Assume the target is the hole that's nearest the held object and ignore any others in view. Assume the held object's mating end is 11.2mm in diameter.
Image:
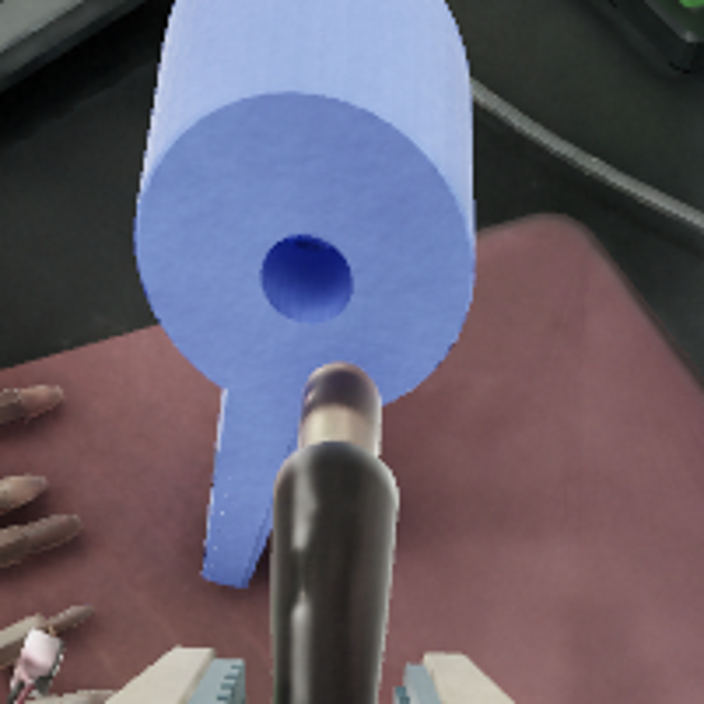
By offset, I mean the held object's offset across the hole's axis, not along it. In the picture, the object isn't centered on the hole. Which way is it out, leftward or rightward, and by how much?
Rightward, 6.0 mm
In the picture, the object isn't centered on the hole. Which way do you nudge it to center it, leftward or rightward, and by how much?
Leftward, 6.0 mm
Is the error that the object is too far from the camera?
No
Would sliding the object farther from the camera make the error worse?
No
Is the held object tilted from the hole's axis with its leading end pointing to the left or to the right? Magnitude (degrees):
right, 1 degree
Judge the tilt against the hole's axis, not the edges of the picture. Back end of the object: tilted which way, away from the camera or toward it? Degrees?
Toward the camera, 10°
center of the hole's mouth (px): (306, 281)
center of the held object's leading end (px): (341, 393)
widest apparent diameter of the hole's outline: 96 px
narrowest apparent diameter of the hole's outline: 86 px
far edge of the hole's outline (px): (305, 324)
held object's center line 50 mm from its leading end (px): (324, 644)
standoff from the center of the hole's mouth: 2.43 cm
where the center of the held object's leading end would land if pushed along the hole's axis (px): (347, 274)
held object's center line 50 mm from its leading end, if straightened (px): (328, 694)
